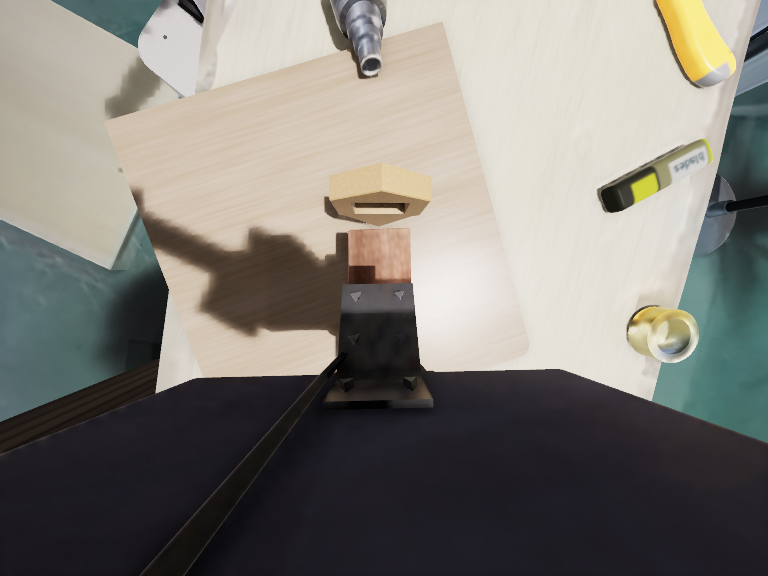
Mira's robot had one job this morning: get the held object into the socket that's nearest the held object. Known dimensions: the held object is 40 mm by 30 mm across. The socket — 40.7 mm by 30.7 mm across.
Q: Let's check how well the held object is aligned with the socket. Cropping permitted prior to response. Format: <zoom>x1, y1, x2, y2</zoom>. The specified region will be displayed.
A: <zoom>300, 140, 460, 300</zoom>
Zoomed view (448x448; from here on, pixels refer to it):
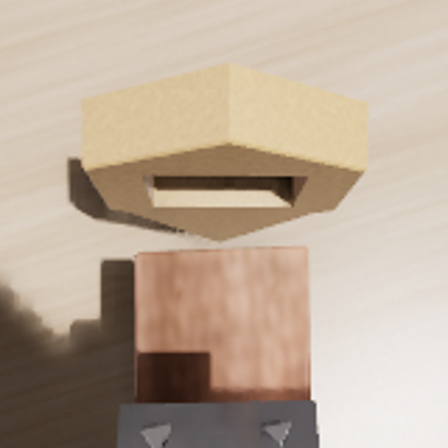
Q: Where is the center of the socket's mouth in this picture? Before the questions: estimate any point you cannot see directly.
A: (224, 192)
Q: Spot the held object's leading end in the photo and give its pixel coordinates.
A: (227, 265)
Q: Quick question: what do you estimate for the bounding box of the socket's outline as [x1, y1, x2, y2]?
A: [142, 175, 308, 207]
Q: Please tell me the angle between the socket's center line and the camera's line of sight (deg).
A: 75°
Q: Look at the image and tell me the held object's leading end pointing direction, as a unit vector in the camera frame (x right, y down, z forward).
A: [-0.01, -1.00, 0.04]
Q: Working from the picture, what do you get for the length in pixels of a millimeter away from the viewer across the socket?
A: 1.0
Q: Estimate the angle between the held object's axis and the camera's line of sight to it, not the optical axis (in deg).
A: 75°
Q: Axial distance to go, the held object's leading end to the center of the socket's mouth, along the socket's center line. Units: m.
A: 0.0211 m
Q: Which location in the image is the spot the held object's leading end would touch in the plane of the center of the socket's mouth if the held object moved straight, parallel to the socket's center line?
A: (226, 178)
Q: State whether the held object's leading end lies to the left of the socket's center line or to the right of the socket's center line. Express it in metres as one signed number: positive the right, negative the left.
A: 0.0007
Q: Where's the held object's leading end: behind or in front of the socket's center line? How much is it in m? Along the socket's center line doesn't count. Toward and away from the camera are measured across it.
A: Can't tell exactly from this view: somewhere between 0.0220 m in front and 0.0090 m in front. I'd look again from closer, or from another side.
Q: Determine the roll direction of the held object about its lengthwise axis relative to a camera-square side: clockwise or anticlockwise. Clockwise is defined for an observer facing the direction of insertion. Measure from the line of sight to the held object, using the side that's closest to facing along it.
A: Anticlockwise
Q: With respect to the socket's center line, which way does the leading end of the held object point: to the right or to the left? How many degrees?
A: 0°
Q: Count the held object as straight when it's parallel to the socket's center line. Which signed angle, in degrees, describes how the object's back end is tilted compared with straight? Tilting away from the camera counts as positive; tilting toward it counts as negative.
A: -6°
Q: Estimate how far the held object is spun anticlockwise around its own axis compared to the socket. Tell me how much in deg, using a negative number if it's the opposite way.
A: 8
